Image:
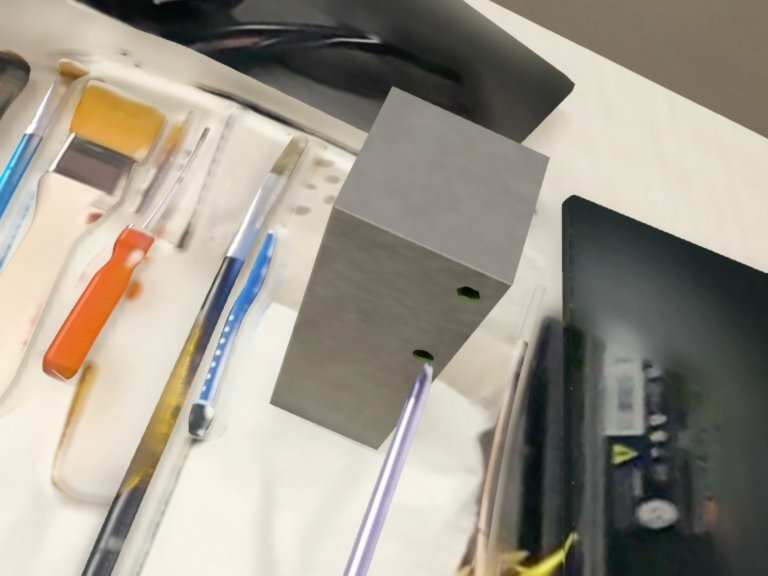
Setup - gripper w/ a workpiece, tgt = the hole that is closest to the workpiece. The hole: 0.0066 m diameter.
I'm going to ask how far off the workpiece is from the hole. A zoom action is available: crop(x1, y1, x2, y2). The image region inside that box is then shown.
crop(350, 270, 510, 430)
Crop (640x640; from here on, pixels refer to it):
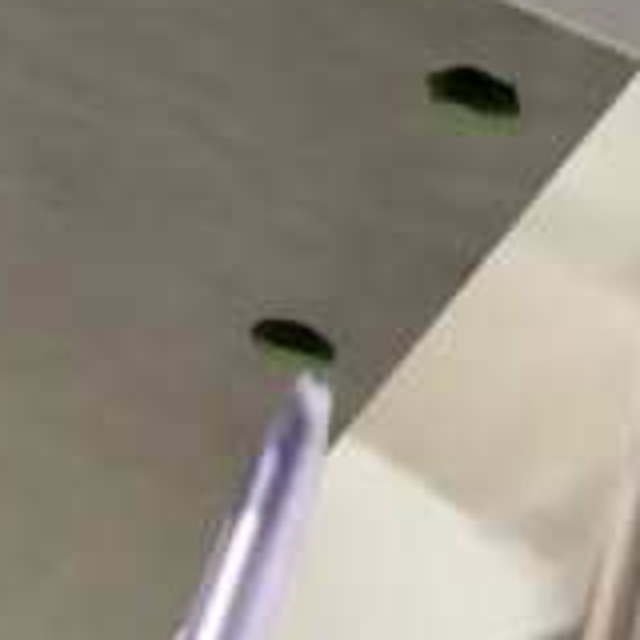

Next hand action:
Shift the workpiece 2.5 mm to the left and 3.7 mm further from the camera. Then guide it straight in.
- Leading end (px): (317, 380)
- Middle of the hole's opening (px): (293, 344)
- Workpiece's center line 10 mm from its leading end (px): (274, 499)
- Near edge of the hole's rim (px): (300, 323)
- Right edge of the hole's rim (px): (336, 359)
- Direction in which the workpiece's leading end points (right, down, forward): [0.33, -0.78, 0.53]
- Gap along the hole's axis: 4.1 mm
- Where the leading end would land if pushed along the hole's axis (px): (333, 332)
